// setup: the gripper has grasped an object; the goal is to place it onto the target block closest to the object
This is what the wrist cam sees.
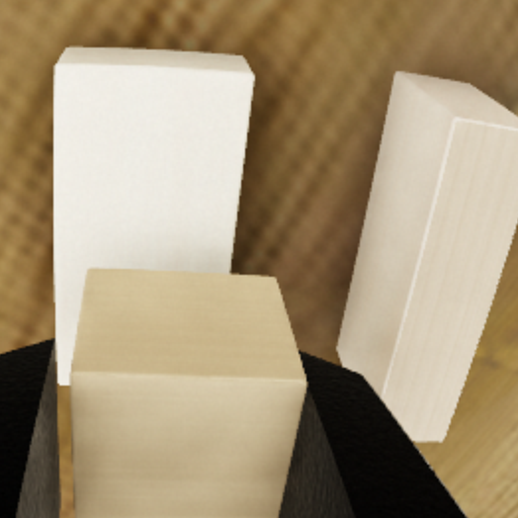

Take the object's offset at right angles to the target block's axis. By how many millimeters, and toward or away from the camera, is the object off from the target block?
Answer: 11.0 mm away from the camera.
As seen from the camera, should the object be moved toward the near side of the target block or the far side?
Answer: near
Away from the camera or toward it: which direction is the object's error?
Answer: Away from the camera.
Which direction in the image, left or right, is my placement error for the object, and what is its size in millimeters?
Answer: Right, 4.7 mm
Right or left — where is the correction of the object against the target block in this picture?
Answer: Left
